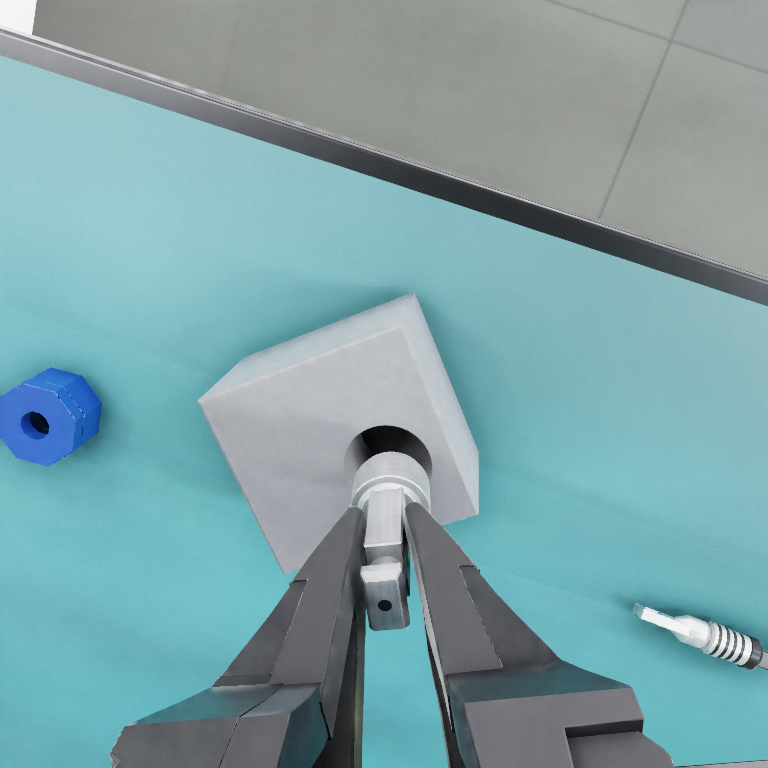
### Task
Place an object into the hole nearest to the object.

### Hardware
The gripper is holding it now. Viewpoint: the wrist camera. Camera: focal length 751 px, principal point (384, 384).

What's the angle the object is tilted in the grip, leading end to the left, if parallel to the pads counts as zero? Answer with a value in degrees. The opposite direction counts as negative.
-1

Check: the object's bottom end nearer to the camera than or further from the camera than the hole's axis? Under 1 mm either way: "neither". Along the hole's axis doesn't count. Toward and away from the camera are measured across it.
nearer

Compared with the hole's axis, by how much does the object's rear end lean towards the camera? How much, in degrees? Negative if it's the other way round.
-1

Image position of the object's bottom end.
(391, 482)

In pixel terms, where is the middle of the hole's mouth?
(387, 467)

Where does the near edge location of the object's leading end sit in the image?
(400, 450)

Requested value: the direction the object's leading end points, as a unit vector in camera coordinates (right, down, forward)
[0.04, -0.35, 0.94]

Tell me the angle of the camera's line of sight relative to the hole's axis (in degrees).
25

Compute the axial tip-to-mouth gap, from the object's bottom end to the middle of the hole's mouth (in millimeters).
13.0

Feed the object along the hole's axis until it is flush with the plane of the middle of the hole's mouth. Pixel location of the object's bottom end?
(396, 463)

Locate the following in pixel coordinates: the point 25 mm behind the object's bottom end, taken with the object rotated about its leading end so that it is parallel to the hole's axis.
(380, 524)

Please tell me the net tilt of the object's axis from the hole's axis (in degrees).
5
